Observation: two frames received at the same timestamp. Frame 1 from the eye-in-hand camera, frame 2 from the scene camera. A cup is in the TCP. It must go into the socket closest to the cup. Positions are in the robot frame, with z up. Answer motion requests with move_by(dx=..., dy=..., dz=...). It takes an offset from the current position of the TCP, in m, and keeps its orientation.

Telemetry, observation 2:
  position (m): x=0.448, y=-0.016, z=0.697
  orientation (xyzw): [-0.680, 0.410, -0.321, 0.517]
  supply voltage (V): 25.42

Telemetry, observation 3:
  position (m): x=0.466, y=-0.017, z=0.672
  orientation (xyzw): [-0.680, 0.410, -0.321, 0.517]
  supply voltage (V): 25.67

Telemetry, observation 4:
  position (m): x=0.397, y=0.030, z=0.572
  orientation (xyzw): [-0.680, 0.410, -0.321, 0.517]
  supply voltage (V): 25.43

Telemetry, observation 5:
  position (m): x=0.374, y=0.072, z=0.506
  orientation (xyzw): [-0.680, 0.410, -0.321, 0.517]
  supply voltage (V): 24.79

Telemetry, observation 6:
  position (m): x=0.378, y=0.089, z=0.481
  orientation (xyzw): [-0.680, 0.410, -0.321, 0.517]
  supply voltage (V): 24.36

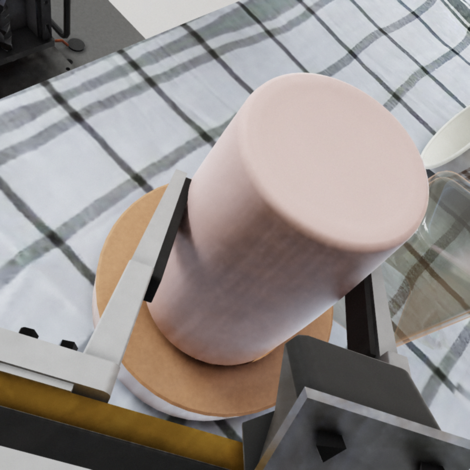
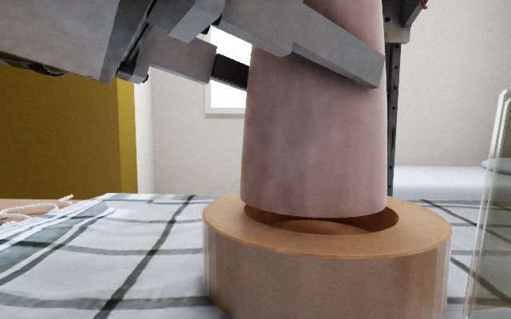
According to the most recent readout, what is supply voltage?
24.36 V
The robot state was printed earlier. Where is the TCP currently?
x=0.378, y=0.089, z=0.481
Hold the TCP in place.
move_by(dx=0.000, dy=0.000, dz=0.000)
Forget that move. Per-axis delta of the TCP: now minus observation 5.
x=0.004, y=0.017, z=-0.025
